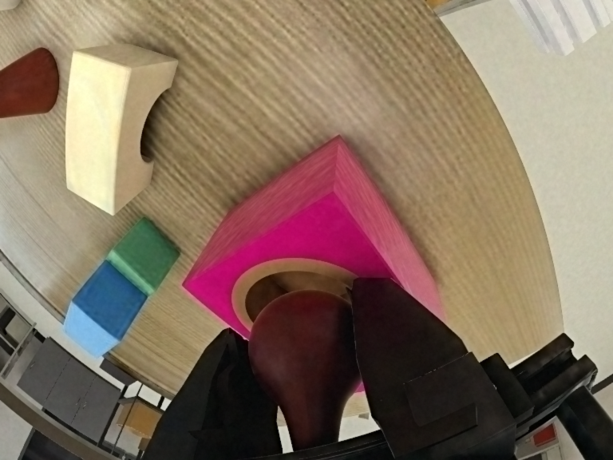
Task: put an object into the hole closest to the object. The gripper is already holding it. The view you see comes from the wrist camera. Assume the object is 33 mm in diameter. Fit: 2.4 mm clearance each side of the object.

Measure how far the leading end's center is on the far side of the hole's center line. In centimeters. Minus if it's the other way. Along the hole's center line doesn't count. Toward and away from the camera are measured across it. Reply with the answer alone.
-0.07

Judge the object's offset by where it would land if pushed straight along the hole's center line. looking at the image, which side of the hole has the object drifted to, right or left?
right

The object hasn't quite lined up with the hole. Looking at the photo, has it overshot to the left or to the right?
It has overshot to the right.

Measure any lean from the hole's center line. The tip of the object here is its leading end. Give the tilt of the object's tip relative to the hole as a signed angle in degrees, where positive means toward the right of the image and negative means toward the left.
-8°

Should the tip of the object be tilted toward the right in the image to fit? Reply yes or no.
yes

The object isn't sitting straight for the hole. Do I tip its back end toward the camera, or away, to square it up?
Away

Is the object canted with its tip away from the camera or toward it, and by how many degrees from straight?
Tip away from the camera, 12°

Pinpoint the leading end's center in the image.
[308, 326]

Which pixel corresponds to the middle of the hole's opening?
[305, 316]

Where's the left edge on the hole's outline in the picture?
[245, 305]

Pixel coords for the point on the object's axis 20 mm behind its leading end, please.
[311, 381]

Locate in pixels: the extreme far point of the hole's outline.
[300, 347]

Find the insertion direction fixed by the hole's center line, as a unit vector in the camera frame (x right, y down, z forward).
[0.13, -0.57, 0.81]

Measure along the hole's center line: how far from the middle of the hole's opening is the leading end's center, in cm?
0.42 cm

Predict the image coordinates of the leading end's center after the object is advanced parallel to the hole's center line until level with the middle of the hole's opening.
[310, 315]

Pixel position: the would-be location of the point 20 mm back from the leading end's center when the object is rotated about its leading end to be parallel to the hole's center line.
[298, 387]
